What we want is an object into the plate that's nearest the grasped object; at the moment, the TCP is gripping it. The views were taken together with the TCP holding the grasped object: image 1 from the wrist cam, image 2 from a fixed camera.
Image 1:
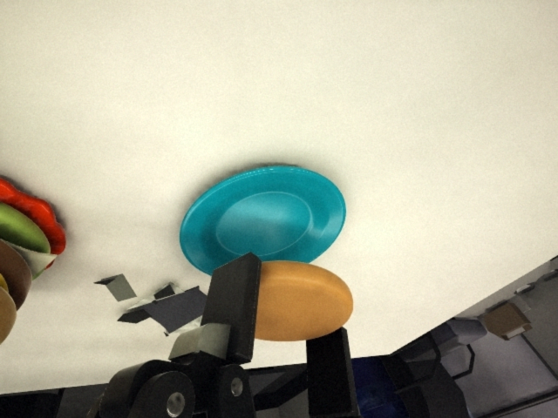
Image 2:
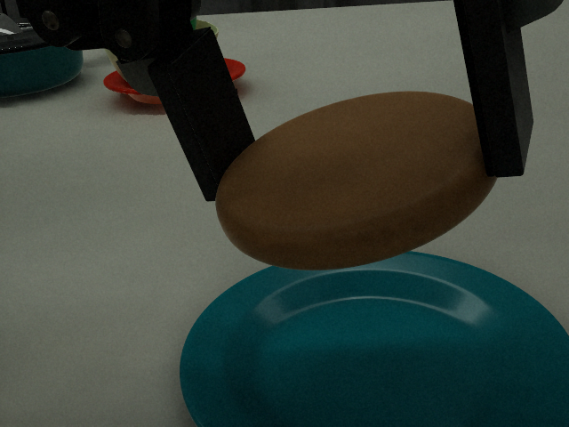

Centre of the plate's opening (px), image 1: (267, 235)
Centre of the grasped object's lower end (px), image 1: (282, 296)
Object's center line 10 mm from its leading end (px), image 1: (282, 316)
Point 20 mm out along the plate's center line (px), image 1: (274, 262)
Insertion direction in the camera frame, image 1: [-0.23, -0.70, 0.68]
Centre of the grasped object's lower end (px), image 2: (357, 187)
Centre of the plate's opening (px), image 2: (371, 341)
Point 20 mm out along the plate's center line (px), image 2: (371, 275)
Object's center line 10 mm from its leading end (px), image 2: (347, 151)
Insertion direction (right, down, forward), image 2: [0.06, 0.90, 0.44]
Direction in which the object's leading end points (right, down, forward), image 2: [0.29, 0.82, 0.50]
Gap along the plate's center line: 42.5 mm
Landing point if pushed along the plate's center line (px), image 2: (358, 334)
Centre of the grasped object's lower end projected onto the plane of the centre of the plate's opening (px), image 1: (265, 231)
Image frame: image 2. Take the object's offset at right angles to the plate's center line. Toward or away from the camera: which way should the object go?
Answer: Toward the camera
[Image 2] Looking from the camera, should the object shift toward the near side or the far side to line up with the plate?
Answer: Near side
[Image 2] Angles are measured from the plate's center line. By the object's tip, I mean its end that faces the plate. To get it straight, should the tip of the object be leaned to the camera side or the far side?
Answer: Lean it 7° to the camera side.
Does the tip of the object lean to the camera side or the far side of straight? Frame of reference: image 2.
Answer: It leans to the far side, by 7°.
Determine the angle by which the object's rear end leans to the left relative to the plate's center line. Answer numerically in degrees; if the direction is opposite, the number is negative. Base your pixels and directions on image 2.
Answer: +13
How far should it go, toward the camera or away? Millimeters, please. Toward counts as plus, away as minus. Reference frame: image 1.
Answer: -4.2 mm
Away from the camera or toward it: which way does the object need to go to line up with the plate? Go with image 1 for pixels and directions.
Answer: away
